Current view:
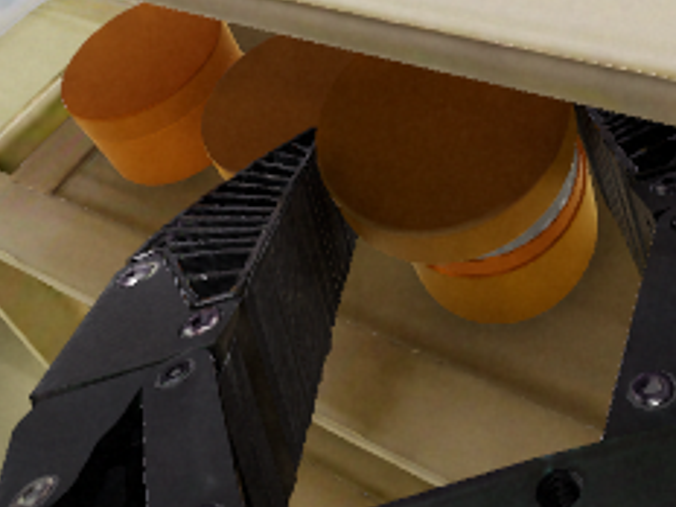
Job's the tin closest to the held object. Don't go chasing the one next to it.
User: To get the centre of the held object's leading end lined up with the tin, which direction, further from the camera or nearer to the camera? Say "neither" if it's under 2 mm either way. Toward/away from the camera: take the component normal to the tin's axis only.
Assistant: Further
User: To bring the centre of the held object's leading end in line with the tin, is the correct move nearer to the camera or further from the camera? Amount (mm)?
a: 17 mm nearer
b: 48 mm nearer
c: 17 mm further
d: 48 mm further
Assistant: c
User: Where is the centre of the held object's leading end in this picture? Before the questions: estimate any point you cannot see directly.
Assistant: (452, 137)
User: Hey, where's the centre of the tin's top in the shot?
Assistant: (480, 160)
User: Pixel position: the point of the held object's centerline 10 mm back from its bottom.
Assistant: (441, 108)
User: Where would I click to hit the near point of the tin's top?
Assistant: (514, 250)
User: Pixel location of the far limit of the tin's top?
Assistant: (452, 87)
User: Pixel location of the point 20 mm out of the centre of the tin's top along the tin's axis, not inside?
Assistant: (462, 109)
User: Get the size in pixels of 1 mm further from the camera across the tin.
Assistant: 3.4
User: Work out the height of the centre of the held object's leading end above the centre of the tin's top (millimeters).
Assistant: 33 mm
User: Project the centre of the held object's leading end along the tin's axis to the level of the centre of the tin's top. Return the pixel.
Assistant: (485, 224)
